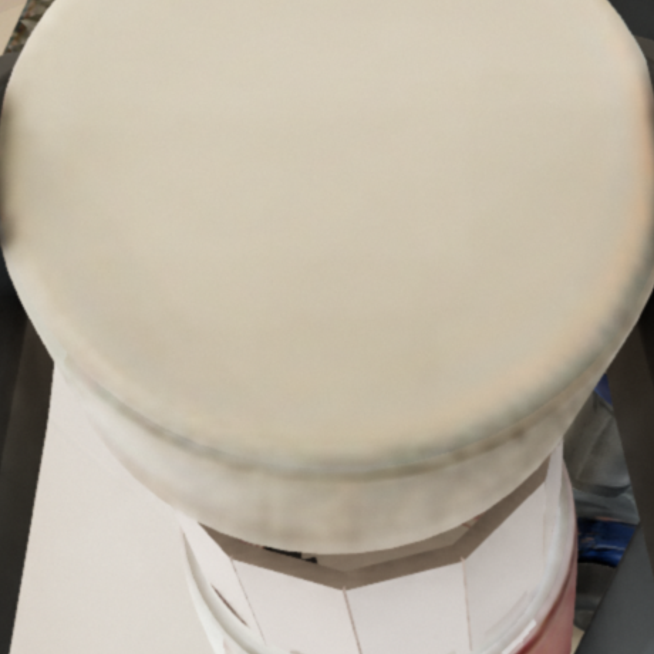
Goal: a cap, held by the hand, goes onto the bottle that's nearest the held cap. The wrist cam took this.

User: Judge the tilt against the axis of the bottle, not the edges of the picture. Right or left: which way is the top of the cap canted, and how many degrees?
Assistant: Right, 4 degrees
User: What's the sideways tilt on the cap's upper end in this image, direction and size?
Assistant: Right, 4°
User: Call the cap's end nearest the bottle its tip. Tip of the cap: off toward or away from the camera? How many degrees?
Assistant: Away, 14°
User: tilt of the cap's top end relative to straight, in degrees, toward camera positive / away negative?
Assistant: +14°
